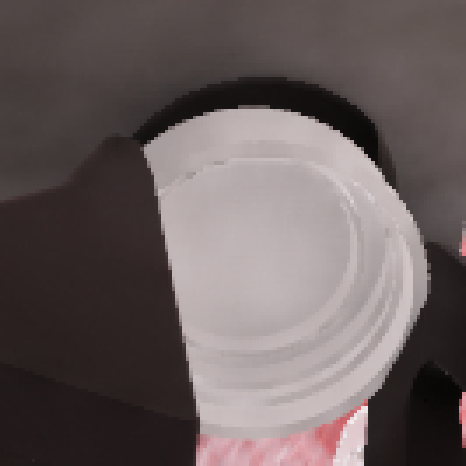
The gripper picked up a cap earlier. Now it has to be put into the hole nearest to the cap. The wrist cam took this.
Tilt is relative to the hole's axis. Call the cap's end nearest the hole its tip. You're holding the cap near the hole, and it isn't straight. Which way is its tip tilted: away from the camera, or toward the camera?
away

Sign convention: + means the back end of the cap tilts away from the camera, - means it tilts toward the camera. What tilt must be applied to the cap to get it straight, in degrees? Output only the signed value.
+9

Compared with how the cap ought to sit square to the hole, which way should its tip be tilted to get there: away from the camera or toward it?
Toward it

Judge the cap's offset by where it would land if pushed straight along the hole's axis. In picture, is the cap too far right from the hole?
No
